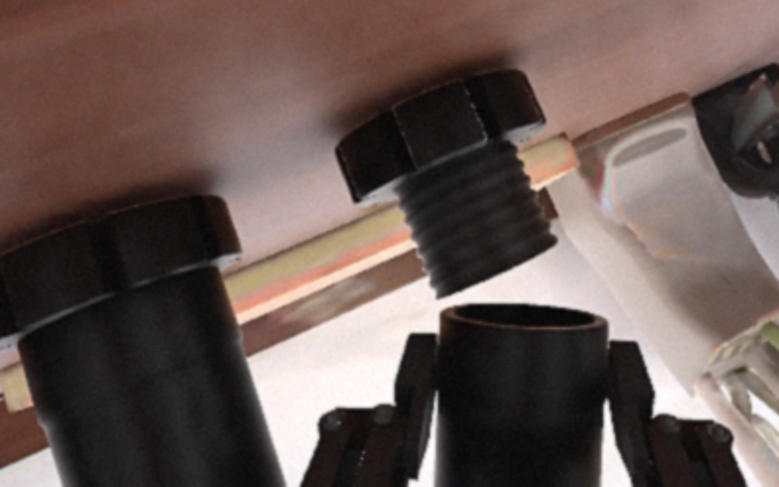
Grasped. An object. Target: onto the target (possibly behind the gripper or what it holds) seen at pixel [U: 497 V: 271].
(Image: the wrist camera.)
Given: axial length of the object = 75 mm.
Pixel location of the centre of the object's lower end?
[524, 314]
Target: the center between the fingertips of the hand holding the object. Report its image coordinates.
[522, 368]
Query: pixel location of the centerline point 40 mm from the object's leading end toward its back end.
[516, 482]
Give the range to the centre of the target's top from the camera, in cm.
18.2 cm
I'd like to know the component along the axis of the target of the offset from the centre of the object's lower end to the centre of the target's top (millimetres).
12.6 mm
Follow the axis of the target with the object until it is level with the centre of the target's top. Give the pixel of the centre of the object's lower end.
[504, 268]
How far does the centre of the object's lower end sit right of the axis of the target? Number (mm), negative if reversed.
1.9
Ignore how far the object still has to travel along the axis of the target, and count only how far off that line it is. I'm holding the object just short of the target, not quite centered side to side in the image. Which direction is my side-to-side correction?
Leftward.
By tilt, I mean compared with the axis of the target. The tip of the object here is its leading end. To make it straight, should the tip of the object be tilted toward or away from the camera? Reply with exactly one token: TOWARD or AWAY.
AWAY
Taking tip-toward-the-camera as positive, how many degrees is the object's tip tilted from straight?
2 degrees
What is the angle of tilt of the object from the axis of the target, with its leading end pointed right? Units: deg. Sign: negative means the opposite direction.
26
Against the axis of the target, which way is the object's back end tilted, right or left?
left
